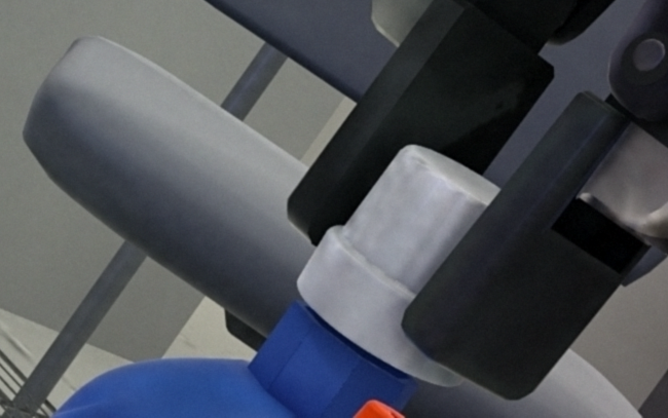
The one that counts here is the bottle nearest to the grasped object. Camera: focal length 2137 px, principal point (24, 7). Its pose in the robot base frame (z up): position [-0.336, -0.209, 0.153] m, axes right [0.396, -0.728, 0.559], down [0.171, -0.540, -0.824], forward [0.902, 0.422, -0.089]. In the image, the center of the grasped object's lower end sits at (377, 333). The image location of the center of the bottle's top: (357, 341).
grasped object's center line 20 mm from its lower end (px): (457, 204)
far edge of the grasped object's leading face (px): (389, 314)
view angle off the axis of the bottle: 83°
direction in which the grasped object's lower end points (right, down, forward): [-0.48, 0.86, 0.19]
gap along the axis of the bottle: 2.9 mm
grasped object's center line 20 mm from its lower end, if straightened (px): (466, 207)
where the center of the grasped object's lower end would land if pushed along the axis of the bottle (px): (364, 350)

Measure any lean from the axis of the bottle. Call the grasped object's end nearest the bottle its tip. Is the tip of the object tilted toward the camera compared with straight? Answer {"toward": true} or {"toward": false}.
{"toward": false}

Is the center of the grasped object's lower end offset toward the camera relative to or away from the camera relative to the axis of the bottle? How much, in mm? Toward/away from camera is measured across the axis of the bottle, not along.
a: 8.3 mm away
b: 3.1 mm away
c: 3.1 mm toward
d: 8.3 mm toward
c

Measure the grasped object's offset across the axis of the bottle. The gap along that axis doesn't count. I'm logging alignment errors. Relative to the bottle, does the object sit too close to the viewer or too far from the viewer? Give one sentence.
It sits too close to the viewer.

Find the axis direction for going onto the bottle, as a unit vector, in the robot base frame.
[0.00, 0.00, -1.00]

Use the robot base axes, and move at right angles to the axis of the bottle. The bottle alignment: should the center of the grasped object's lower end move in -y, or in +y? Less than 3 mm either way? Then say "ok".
ok

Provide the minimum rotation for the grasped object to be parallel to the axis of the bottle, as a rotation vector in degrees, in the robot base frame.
[2, 7, 0]

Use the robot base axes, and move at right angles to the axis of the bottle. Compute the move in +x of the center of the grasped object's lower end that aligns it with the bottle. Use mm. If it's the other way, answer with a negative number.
2.7
